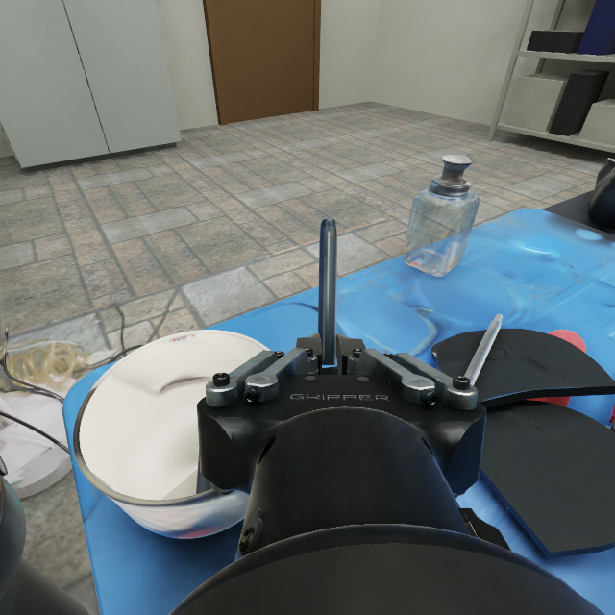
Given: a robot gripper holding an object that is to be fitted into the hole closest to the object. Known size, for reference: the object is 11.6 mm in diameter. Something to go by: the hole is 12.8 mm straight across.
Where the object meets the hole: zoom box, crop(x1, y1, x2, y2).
crop(270, 280, 380, 390)
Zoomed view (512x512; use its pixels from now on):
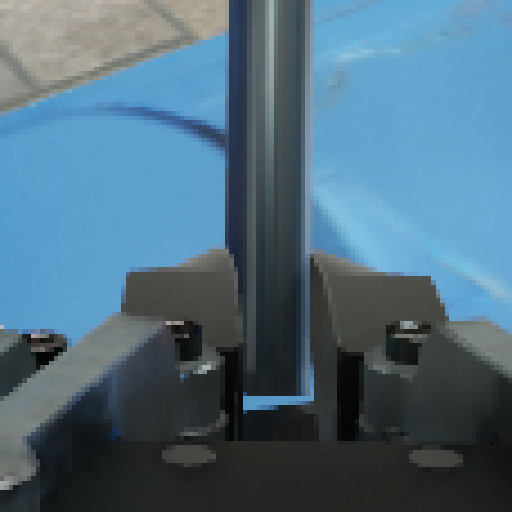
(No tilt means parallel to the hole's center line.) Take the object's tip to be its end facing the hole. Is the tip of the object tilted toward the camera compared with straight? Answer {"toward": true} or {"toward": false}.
{"toward": true}
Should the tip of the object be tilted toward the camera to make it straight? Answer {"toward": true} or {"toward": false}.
{"toward": false}
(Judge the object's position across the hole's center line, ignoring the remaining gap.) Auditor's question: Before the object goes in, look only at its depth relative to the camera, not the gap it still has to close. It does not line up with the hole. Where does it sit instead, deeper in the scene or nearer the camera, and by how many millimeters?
Deeper in the scene, 6 mm
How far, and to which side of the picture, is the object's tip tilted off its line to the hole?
7° to the left
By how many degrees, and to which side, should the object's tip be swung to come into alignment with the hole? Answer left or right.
7 degrees, right
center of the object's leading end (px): (266, 394)
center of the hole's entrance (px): (323, 430)
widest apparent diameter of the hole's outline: 101 px
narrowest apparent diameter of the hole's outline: 38 px
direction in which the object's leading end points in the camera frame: [-0.02, 0.99, -0.10]
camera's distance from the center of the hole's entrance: 22.7 cm
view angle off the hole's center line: 68°
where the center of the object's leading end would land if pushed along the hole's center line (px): (269, 420)
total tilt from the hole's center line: 19°
